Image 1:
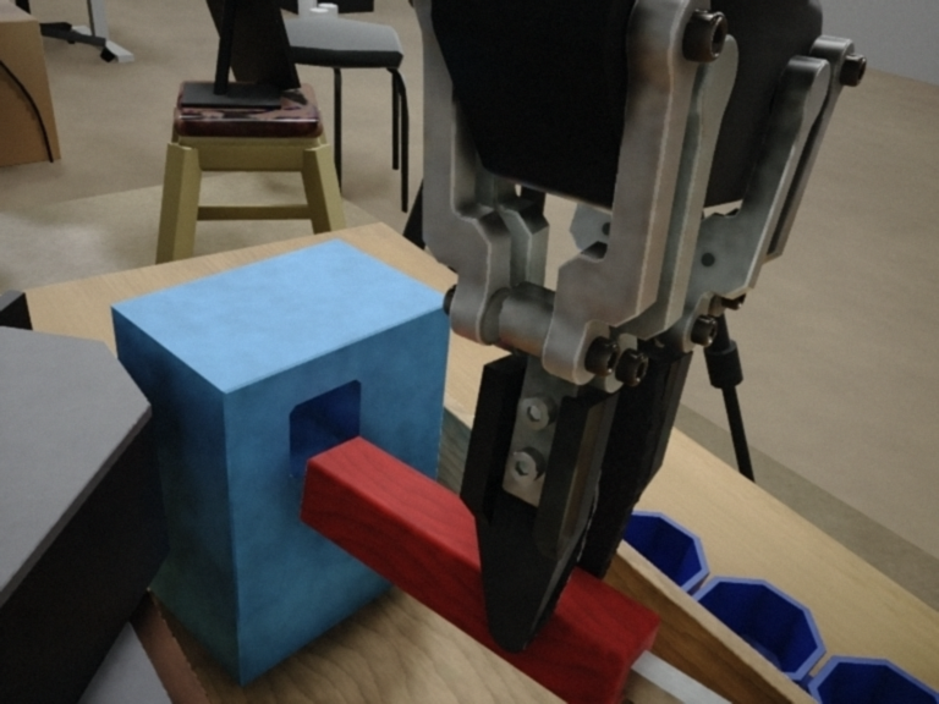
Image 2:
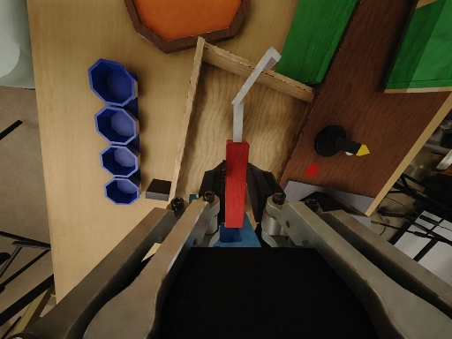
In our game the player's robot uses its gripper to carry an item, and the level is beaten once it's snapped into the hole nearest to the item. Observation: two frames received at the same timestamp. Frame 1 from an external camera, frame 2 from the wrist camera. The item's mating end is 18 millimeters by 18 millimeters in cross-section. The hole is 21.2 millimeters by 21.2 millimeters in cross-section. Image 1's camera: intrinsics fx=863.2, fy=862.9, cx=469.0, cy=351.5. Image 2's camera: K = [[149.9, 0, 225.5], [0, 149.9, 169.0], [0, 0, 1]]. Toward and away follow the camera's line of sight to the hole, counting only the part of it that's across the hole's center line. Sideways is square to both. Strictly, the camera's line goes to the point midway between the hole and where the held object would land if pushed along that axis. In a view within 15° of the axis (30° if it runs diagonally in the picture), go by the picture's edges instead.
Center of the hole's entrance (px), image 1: (326, 429)
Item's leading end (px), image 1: (327, 476)
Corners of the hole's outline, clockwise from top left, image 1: (289, 408), (361, 376), (358, 447), (290, 482)
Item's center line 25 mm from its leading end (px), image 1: (407, 527)
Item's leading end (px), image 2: (233, 222)
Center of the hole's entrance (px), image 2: (229, 233)
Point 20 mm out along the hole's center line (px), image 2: (232, 216)
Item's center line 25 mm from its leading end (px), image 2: (234, 201)
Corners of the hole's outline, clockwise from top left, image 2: (217, 225), (237, 225), (242, 241), (220, 242)
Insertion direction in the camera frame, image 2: [-0.12, 0.92, 0.37]
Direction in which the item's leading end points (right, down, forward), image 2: [-0.01, 0.93, 0.37]
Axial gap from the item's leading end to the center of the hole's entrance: 6.6 mm
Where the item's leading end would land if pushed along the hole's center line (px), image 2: (232, 227)
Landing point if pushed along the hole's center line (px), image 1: (309, 462)
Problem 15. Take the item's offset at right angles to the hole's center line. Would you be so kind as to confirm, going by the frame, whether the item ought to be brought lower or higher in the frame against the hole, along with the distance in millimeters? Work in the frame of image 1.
Higher, 8.6 mm
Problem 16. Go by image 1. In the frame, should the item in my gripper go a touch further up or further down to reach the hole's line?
up
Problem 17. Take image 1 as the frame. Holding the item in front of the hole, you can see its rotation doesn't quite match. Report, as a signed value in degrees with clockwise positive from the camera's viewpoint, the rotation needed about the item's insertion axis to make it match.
-8 degrees
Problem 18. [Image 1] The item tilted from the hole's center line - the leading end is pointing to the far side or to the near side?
Near side
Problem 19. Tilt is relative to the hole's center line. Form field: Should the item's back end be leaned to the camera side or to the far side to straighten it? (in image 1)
The back end should be leaned 5° to the camera side.
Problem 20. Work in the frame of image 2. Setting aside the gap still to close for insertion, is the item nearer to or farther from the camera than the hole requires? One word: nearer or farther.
farther
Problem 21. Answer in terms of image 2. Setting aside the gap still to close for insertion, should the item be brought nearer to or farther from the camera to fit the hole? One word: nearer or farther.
nearer
